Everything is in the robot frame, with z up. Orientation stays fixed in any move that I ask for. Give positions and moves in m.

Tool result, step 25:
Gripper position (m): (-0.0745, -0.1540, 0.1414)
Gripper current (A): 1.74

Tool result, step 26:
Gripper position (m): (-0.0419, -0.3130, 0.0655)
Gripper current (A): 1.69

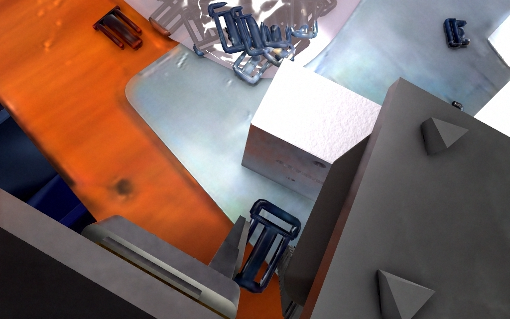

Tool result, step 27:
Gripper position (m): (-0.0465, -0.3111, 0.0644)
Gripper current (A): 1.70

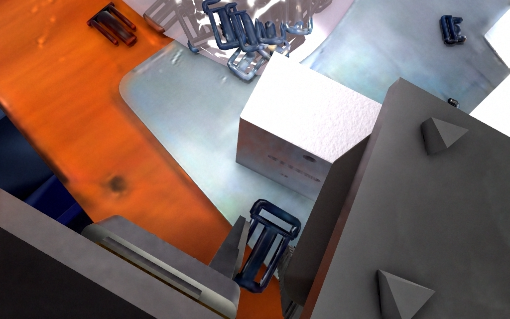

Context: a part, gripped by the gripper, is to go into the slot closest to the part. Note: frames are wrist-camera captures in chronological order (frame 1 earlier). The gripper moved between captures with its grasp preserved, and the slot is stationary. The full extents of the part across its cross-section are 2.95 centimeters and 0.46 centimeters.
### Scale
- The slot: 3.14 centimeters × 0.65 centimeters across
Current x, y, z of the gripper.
(-0.0465, -0.3111, 0.0644)
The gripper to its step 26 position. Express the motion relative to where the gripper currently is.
(0.0046, -0.0019, 0.0011)
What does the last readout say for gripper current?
1.70 A
